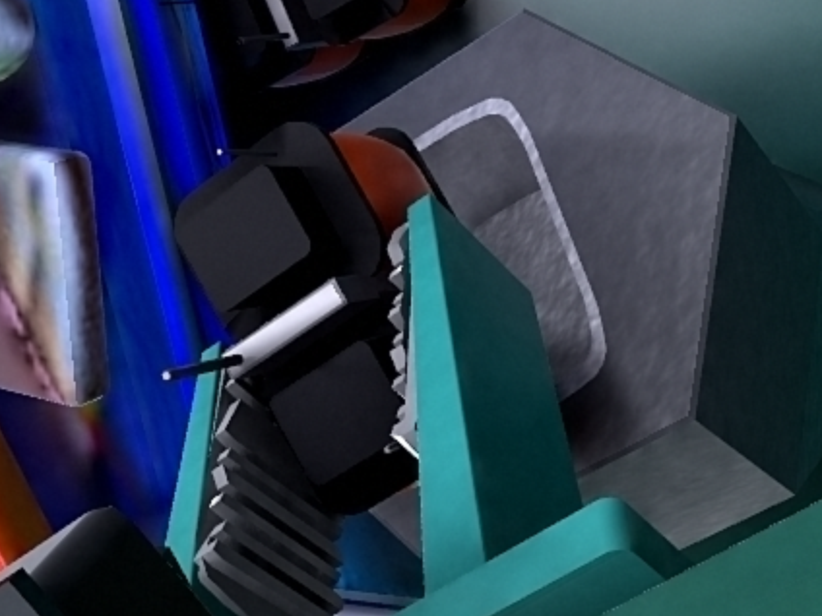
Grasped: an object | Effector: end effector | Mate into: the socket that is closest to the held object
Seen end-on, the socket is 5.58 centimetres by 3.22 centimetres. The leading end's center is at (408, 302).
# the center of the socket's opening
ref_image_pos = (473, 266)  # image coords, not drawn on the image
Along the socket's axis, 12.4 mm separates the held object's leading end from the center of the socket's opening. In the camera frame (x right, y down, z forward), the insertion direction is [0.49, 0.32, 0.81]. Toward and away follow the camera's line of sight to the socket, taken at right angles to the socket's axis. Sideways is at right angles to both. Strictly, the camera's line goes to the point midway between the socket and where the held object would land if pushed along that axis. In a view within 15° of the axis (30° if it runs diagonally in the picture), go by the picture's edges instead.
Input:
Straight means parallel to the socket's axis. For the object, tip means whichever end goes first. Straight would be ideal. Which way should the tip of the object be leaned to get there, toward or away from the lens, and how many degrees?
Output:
Toward the lens, 21°
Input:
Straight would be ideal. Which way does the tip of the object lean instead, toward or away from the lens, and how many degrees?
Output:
Away from the lens, 21°
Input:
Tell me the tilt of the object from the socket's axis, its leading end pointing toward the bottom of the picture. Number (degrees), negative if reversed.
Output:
-17
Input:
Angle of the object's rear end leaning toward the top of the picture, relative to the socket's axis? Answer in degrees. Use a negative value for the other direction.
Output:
-17
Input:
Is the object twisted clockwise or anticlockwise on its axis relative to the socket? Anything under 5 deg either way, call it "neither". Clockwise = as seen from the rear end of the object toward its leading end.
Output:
neither
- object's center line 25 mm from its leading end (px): (335, 317)
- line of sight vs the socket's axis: 38 deg
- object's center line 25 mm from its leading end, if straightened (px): (318, 244)
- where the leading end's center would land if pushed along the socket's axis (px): (447, 327)
